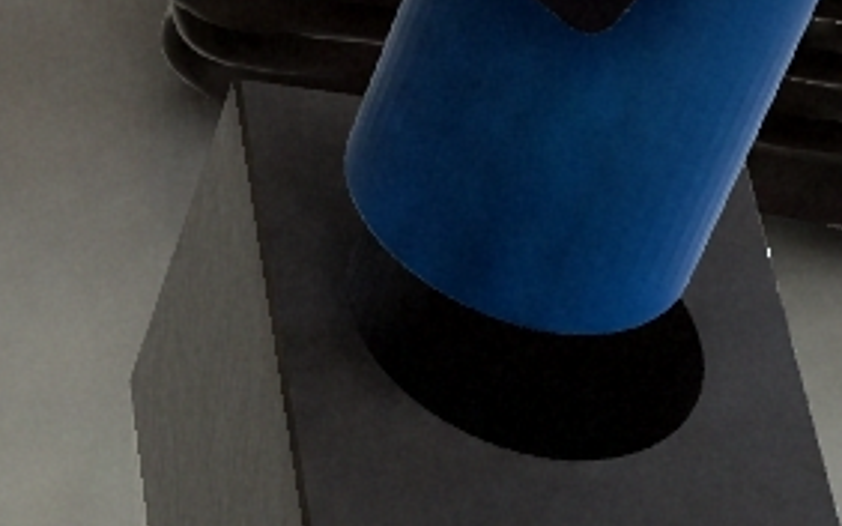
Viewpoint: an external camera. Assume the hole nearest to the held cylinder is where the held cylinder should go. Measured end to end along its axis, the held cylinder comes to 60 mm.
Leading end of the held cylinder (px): (516, 214)
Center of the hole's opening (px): (526, 320)
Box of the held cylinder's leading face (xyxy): [341, 95, 688, 339]
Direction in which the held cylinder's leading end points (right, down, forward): [-0.32, 0.72, 0.61]
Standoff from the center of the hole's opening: 9.0 mm
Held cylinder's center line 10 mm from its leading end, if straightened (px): (555, 119)
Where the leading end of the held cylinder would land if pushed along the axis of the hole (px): (482, 297)
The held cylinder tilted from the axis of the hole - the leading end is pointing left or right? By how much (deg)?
1 degree left
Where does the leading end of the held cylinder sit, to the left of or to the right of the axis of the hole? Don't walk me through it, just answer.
Left
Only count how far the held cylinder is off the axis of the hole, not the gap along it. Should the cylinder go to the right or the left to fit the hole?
It should go to the right.
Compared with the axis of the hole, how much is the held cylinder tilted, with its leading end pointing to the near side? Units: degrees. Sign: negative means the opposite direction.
+4
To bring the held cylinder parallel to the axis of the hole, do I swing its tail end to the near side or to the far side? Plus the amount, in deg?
4 degrees to the near side
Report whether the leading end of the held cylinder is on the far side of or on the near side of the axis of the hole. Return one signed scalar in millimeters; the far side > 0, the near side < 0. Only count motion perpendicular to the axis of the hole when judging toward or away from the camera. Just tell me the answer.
+0.5
